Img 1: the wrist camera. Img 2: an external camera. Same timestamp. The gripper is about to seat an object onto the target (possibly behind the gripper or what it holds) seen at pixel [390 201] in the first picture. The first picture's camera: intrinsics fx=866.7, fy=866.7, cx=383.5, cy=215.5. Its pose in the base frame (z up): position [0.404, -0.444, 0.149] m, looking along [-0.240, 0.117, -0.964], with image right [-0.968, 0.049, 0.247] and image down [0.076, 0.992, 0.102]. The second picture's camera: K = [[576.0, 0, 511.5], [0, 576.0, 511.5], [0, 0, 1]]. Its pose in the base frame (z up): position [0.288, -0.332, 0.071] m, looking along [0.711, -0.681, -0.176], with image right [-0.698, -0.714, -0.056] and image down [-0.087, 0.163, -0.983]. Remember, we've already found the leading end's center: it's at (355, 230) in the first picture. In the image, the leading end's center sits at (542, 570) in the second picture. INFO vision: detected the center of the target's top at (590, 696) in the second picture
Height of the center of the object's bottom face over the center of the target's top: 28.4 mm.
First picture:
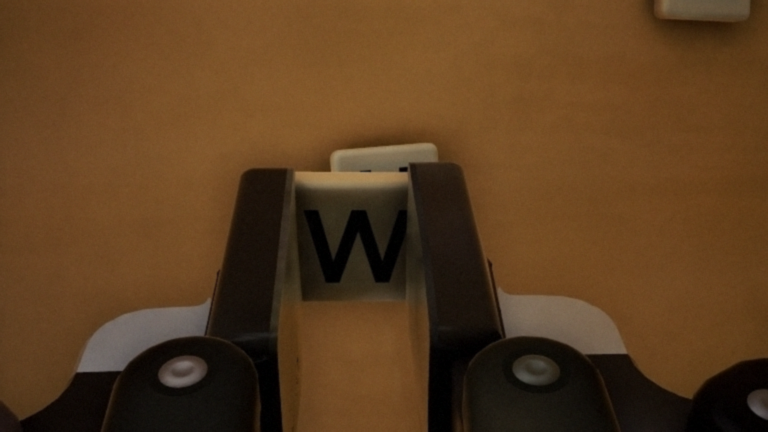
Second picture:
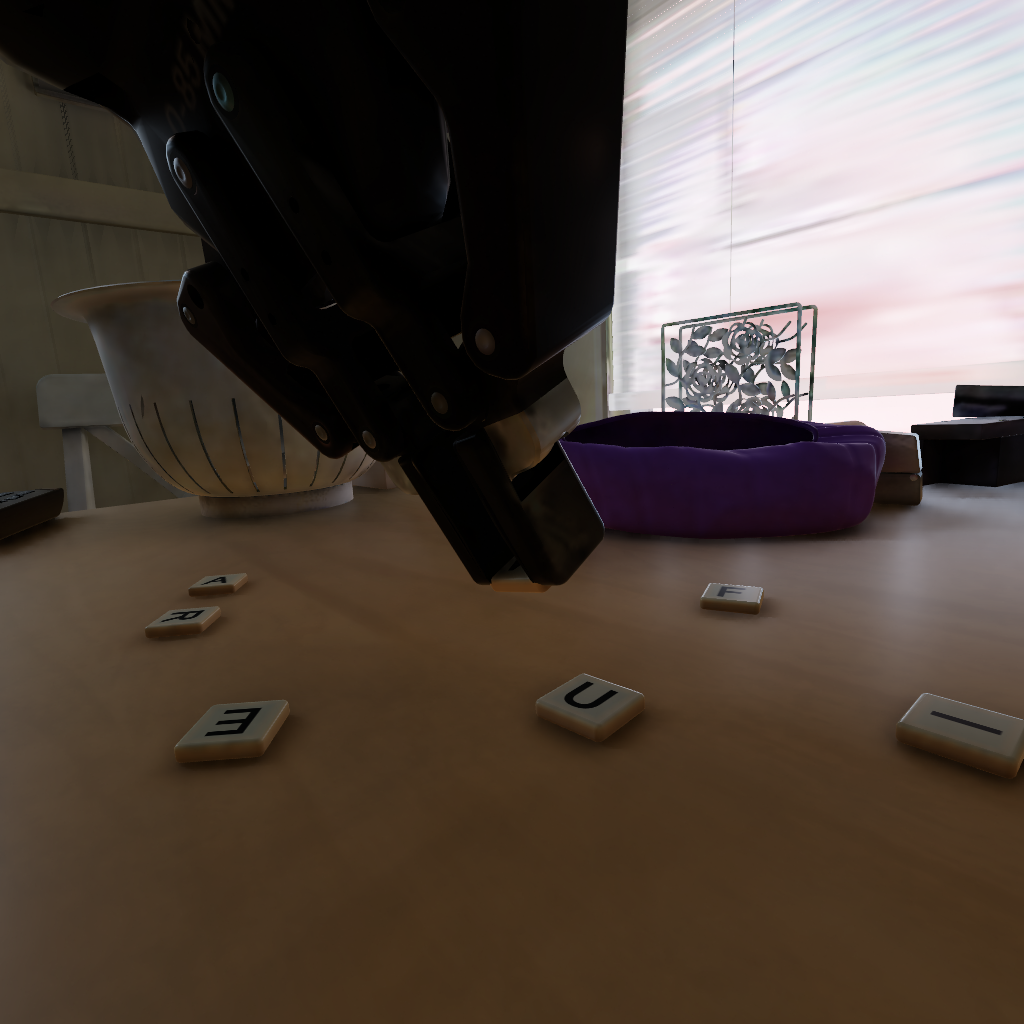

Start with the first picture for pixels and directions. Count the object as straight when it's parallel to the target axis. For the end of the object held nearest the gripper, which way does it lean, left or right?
left
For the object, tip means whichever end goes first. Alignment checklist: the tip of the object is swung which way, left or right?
right
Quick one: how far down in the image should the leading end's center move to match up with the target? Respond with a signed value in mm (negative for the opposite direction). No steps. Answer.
-1
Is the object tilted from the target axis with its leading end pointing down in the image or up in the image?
Up
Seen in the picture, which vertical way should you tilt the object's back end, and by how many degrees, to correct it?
Up, 22.6°
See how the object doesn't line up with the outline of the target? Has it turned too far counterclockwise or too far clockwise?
clockwise
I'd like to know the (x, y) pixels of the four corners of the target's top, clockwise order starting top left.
(332, 150), (439, 142), (445, 249), (340, 260)
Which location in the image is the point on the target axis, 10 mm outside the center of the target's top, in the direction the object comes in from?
(406, 206)
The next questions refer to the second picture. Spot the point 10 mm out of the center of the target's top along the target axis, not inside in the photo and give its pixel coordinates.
(588, 656)
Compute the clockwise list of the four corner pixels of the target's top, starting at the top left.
(532, 699), (582, 670), (647, 693), (599, 728)
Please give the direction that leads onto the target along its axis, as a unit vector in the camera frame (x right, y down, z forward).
[0.06, 0.98, 0.18]
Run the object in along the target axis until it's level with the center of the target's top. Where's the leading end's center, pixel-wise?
(547, 681)
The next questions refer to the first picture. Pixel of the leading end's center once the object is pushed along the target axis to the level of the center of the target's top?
(319, 210)
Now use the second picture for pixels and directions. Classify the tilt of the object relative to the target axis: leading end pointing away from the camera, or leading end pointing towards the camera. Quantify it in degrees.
Away, 9.4 degrees
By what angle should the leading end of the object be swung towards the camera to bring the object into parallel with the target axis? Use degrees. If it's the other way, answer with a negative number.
9.4
